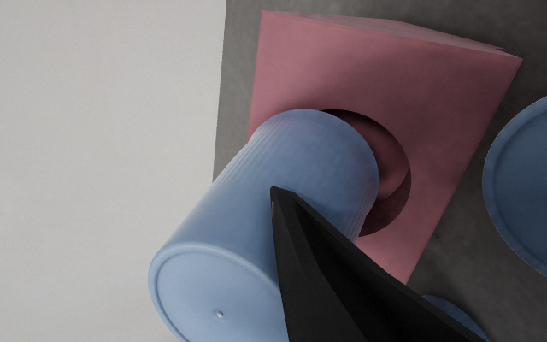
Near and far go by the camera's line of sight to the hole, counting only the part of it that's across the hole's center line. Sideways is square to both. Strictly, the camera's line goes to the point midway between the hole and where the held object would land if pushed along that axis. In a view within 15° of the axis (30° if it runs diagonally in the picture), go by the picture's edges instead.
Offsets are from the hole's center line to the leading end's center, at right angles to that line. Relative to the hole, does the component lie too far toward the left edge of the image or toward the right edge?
It lies too far toward the left edge.
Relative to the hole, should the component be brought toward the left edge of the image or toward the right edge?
It should be brought toward the right edge.
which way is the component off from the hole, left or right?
left
